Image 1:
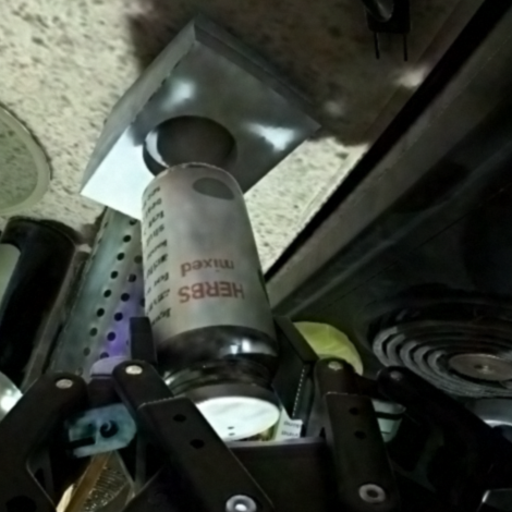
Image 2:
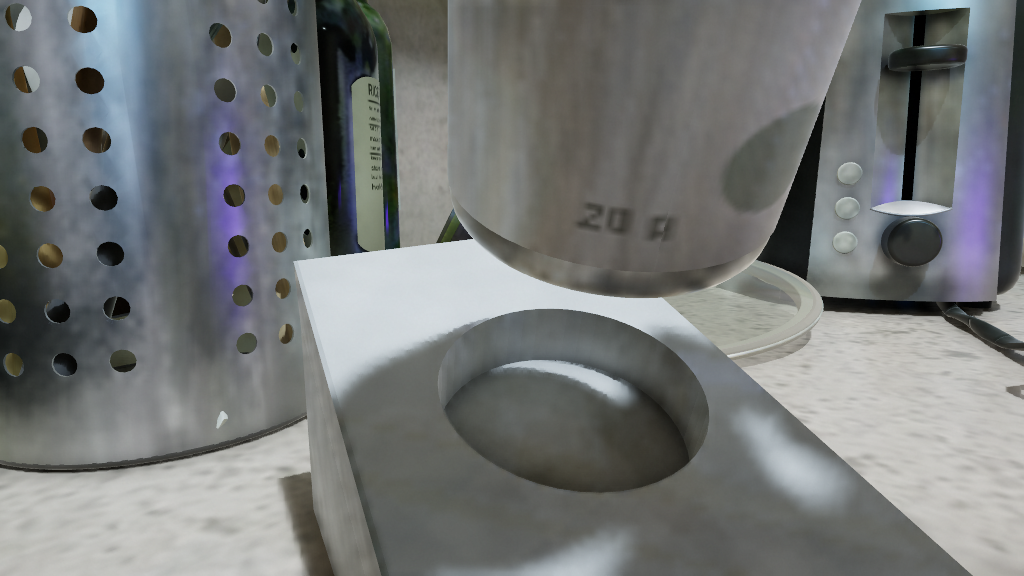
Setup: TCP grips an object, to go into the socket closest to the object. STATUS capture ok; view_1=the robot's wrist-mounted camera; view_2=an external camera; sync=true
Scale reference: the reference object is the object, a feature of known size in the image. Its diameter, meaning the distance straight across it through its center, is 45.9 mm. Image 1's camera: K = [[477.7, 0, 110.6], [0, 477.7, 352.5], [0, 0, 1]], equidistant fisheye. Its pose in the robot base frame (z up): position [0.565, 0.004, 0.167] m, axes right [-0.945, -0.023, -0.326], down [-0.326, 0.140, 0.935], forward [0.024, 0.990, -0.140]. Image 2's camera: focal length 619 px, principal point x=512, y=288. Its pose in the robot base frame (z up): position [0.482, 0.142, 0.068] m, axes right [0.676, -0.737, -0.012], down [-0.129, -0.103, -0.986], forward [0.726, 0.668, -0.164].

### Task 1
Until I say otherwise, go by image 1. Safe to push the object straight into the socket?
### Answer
No. Swing the object's rear end 5° left, pivoting on its leading end. Then guide it straight in.
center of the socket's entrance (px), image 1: x=190, y=154
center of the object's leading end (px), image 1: x=191, y=198
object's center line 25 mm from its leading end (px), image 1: x=197, y=239
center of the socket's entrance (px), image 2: x=572, y=383
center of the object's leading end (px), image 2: x=603, y=214
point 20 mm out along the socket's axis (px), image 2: x=590, y=287
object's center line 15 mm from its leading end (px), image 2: x=621, y=116
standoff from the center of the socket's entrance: 32.7 mm
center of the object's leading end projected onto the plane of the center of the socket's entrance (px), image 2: x=573, y=383
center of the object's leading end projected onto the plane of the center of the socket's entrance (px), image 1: x=189, y=154
